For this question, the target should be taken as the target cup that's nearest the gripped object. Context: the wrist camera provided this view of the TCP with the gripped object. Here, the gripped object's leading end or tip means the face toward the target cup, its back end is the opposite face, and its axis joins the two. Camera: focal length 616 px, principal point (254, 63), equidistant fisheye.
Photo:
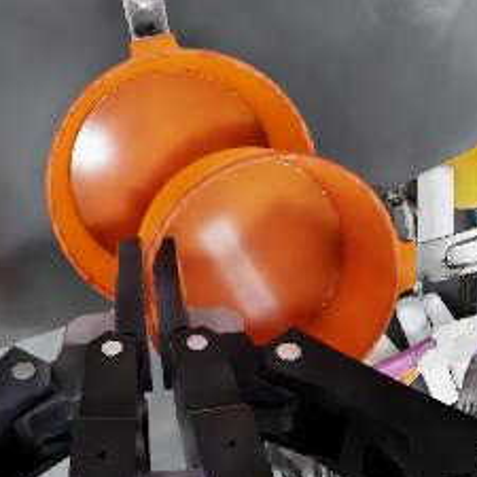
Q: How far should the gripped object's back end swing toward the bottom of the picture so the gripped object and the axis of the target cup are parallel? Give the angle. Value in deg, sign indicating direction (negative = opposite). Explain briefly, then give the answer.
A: Leading end at (246, 256)
30 mm back along its center line: (275, 284)
If it were straight, that would be at (269, 281)
The difference has a component of 2.8 px toward the bottom of the picture
At about 3.47 px/mm, that's 2.8 / 3.47 = 0.8 mm
Its back end leans asin(0.8 / 30) = 2° that way, so its leading end points toward the top of the picture
Answer: -2

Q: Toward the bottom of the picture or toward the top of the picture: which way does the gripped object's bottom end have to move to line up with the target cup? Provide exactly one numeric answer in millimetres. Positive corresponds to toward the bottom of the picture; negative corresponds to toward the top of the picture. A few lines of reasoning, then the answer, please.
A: Leading end at (246, 256), target cup at (186, 187)
Gap along the axis ≈ 4.7 mm
Pushed straight in, it lands at (242, 252)
Its miss has a component of 66.8 px toward the bottom of the picture
Scale that way ≈ 3.05 px/mm
Offset = 66.8 / 3.05 = 21.9 mm
Answer: -21.9

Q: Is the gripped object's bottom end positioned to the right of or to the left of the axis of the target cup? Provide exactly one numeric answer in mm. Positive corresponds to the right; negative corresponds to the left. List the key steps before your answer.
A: Leading end at (246, 256), target cup at (186, 187)
Gap along the axis ≈ 4.7 mm
Pushed straight in, it lands at (242, 252)
Its miss has a component of 56.5 px to the right
Scale that way ≈ 3.1 px/mm
Offset = 56.5 / 3.1 = 18.2 mm
Answer: 18.2

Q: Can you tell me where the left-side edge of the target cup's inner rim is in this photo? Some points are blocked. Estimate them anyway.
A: (51, 188)

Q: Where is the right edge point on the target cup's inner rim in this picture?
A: (314, 184)

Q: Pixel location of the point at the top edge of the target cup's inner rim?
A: (186, 53)

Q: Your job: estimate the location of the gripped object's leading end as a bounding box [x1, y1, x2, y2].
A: [136, 147, 347, 356]

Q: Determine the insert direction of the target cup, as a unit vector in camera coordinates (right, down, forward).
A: [-0.23, 0.07, 0.97]

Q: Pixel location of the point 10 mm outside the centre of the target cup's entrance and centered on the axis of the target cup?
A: (190, 192)

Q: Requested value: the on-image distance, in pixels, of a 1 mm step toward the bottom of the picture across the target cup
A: 3.1
